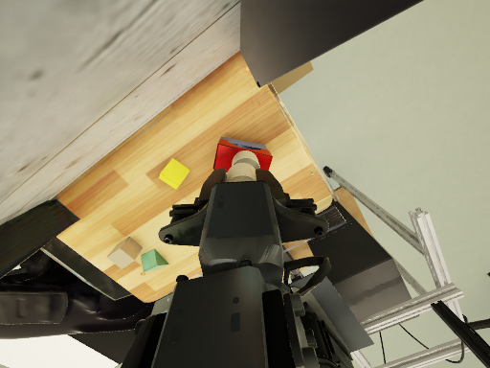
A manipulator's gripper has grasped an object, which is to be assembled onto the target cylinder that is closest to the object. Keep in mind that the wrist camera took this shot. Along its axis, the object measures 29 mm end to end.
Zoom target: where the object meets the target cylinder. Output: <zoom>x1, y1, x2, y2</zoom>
<zoom>190, 120, 290, 220</zoom>
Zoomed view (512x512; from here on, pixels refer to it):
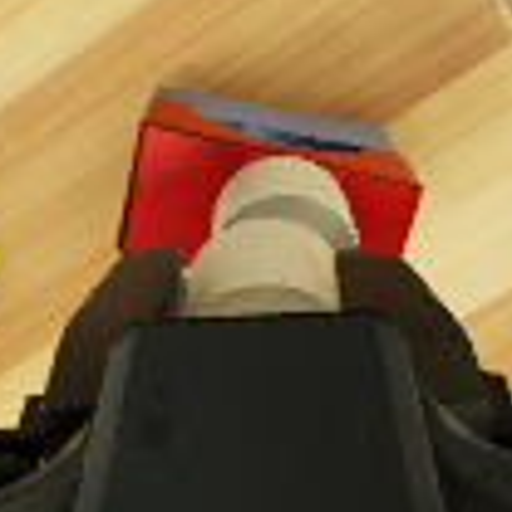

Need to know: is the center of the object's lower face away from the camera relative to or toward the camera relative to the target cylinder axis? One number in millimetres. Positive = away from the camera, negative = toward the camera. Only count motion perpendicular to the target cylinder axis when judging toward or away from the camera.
2

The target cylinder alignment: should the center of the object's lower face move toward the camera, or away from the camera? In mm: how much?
2 mm toward

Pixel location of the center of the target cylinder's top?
(286, 268)

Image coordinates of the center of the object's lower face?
(266, 291)

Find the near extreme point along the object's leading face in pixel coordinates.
(261, 216)

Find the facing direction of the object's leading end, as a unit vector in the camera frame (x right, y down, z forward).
[-0.02, -0.43, 0.90]

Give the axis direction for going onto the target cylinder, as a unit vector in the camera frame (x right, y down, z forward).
[-0.03, -0.40, 0.92]

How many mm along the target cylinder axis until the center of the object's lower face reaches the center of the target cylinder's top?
Hard to tell at this size: roughly 0 to 10 mm. A closer look would settle it.

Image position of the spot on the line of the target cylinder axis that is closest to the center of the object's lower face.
(287, 281)

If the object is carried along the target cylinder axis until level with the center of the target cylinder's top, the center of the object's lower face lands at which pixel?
(266, 278)

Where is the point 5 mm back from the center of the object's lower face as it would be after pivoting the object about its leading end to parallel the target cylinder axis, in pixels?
(267, 301)
